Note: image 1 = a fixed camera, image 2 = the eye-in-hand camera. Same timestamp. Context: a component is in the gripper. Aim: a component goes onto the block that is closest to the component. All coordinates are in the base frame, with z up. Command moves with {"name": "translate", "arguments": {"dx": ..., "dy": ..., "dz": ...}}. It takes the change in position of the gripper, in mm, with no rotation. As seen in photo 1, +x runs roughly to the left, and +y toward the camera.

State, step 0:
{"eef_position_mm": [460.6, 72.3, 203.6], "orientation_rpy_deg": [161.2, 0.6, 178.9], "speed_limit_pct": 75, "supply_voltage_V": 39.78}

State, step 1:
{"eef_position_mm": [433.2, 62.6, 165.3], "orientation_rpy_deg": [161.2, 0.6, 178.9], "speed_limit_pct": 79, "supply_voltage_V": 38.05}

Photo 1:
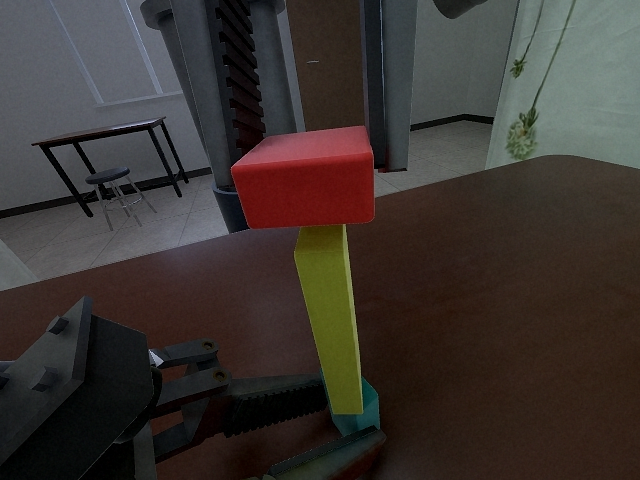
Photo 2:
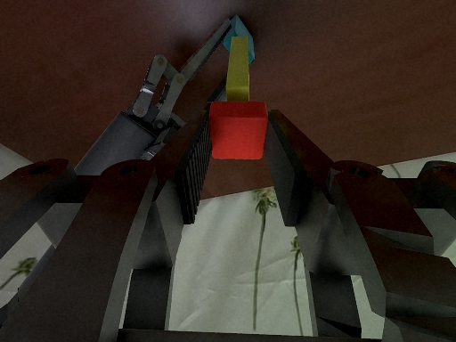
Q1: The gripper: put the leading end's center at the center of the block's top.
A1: {"name": "translate", "arguments": {"dx": 0.0, "dy": -3.4, "dz": -9.3}}
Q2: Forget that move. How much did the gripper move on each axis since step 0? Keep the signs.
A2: [-27.4, -9.7, -38.3]
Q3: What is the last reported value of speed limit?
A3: 79%
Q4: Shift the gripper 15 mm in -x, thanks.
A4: {"name": "translate", "arguments": {"dx": -15.0, "dy": 0.0, "dz": 0.0}}
